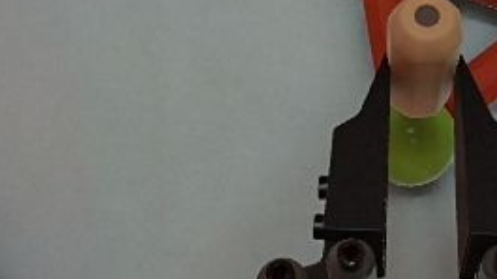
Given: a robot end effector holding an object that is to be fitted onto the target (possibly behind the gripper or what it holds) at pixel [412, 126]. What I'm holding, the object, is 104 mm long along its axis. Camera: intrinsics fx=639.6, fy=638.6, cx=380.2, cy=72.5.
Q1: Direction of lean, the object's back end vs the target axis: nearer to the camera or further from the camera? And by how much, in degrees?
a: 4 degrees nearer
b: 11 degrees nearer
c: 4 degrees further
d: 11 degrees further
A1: c

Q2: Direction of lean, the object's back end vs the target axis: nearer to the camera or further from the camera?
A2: further

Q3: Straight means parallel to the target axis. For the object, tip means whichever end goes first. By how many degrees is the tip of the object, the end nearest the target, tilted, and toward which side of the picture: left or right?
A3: 2° to the right

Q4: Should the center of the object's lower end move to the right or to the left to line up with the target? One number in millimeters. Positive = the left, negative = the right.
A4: 0
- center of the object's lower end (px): [413, 125]
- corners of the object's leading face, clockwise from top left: [408, 86], [456, 120], [419, 166], [371, 130]
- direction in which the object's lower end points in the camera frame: [0.01, 0.40, 0.92]
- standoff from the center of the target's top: 2 mm
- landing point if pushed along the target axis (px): [413, 126]
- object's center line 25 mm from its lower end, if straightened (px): [418, 104]
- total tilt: 4 degrees
